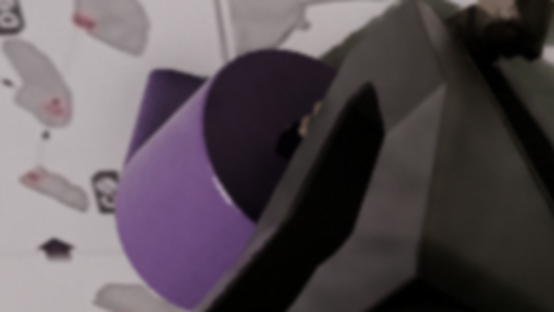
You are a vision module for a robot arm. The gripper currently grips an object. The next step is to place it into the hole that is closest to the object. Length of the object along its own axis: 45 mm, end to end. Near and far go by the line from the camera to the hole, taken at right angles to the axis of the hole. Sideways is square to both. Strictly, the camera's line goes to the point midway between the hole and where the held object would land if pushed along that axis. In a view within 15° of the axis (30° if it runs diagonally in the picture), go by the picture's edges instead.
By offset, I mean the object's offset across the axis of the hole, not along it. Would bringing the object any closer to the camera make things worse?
No

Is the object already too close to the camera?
No

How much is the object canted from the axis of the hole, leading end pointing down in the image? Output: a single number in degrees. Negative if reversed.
-6

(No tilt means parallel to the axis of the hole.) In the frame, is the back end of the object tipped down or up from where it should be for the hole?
down

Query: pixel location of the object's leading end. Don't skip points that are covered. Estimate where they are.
(320, 127)

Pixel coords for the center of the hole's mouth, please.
(301, 145)

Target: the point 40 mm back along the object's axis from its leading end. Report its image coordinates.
(506, 20)

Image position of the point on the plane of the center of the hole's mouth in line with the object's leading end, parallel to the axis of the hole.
(312, 134)
